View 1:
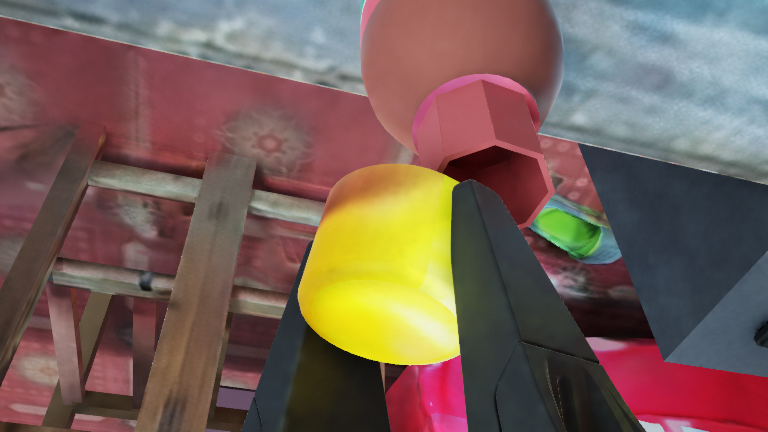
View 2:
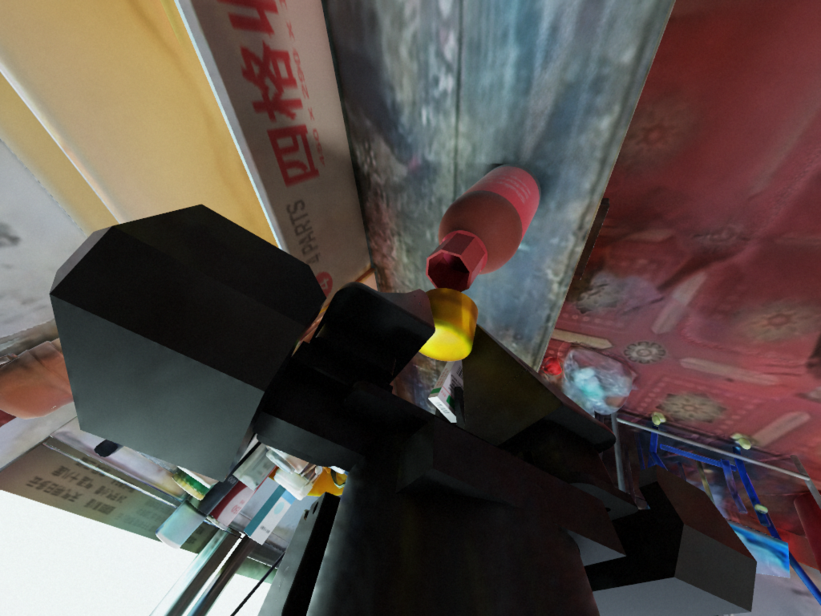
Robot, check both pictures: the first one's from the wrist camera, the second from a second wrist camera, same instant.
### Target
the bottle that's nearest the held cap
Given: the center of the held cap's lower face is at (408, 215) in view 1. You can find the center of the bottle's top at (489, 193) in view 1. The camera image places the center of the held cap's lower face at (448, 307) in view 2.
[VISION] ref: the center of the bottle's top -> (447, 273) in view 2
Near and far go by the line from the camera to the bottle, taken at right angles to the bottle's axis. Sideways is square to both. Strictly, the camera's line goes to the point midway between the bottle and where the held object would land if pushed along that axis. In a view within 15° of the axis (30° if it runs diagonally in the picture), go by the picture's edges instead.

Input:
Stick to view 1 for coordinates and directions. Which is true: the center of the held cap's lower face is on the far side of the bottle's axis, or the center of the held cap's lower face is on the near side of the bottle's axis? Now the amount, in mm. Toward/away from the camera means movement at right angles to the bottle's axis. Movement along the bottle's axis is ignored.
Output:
near side, 4 mm
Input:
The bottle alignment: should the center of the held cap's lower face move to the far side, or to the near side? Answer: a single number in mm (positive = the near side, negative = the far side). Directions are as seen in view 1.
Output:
-4
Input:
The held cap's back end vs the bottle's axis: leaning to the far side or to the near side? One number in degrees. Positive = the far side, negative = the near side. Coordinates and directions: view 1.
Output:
6
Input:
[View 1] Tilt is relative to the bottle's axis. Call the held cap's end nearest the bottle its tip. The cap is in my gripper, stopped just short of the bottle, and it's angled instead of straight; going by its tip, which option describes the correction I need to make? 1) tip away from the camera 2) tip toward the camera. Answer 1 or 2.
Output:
1
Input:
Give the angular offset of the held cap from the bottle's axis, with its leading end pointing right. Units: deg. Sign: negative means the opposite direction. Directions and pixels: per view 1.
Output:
13
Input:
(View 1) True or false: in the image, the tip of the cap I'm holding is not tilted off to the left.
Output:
True
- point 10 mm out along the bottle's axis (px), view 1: (495, 224)
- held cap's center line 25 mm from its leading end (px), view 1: (386, 317)
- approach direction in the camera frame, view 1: [-0.02, -0.68, 0.73]
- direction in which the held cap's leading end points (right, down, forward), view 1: [0.18, -0.76, 0.63]
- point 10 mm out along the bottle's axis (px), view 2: (440, 282)
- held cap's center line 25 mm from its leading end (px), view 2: (438, 342)
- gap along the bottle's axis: 7 mm
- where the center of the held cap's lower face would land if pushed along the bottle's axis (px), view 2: (453, 300)
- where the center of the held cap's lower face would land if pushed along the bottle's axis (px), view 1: (406, 191)
